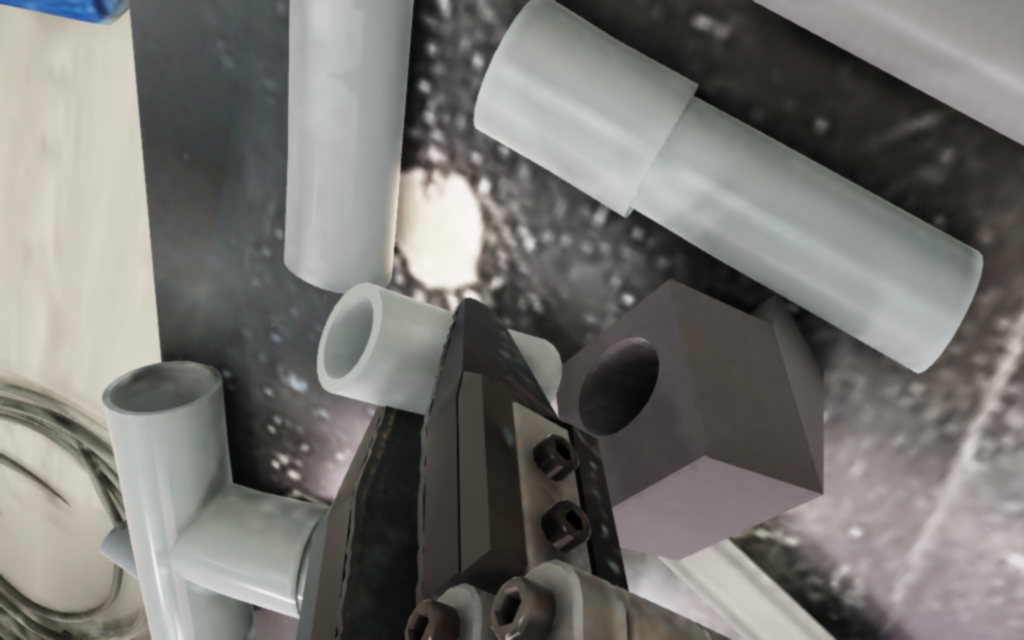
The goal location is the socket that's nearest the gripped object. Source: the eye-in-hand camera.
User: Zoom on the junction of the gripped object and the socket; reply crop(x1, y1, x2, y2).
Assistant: crop(230, 150, 720, 640)
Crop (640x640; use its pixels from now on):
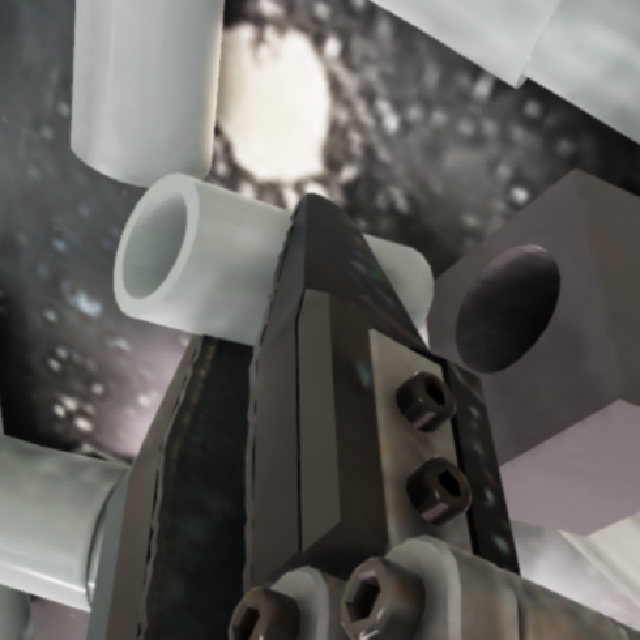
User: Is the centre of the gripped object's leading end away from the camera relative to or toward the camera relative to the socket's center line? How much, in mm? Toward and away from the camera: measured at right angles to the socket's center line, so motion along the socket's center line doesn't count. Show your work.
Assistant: Leading end at (378, 305), socket at (504, 308)
Gap along the axis ≈ 19.3 mm
Pushed straight in, it lands at (484, 340)
Its miss has a component of 9.5 px away from the camera
Scale that way ≈ 4.02 px/mm
Offset = 9.5 / 4.02 = 2.4 mm
=> away, 2.4 mm
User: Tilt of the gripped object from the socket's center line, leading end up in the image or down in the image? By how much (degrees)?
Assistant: up, 2 degrees
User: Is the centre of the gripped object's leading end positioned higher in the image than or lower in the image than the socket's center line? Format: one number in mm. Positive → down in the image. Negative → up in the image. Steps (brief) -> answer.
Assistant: Leading end at (378, 305), socket at (504, 308)
Gap along the axis ≈ 19.3 mm
Pushed straight in, it lands at (484, 340)
Its miss has a component of 37.5 px down in the image
Scale that way ≈ 6.72 px/mm
Offset = 37.5 / 6.72 = 5.6 mm
=> +5.6
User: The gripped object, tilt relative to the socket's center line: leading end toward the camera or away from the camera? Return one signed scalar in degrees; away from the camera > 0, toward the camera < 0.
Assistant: +12
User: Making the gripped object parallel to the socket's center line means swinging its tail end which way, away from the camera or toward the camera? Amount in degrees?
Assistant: away, 12 degrees
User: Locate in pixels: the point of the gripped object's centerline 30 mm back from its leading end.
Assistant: (202, 255)
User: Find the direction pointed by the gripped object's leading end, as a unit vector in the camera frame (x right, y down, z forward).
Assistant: [0.72, 0.26, 0.64]
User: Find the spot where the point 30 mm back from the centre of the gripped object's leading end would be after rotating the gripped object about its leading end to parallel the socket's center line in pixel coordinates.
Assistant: (184, 241)
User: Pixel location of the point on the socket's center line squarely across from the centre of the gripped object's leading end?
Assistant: (398, 270)
